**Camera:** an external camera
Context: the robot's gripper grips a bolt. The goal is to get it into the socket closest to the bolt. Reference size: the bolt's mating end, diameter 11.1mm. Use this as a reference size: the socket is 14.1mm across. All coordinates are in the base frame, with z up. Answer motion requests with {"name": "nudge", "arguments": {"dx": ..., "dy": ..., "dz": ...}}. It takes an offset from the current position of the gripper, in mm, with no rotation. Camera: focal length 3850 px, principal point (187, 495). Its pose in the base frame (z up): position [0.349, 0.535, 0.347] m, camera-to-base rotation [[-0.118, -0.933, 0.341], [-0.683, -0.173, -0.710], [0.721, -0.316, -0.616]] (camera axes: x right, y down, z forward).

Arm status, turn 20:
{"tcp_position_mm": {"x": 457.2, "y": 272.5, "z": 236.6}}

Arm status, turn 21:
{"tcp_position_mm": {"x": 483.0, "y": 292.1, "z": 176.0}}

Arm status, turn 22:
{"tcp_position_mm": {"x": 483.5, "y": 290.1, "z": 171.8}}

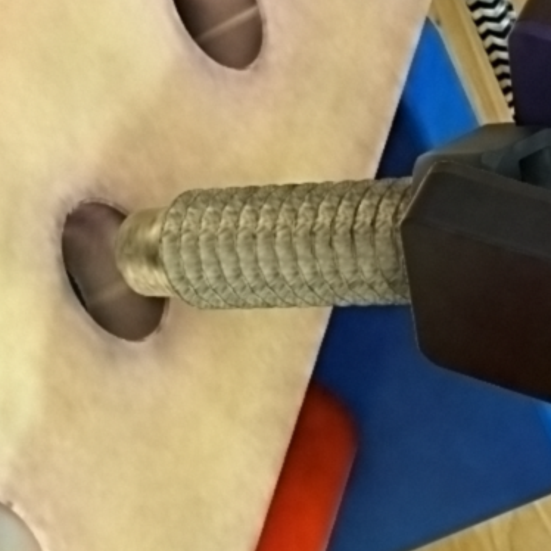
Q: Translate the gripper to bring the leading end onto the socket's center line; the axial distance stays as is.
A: {"name": "nudge", "arguments": {"dx": 0.0, "dy": -0.7, "dz": 0.0}}
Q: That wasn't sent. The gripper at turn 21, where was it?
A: {"x": 483.0, "y": 292.1, "z": 176.0}
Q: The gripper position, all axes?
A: {"x": 483.5, "y": 290.1, "z": 171.8}
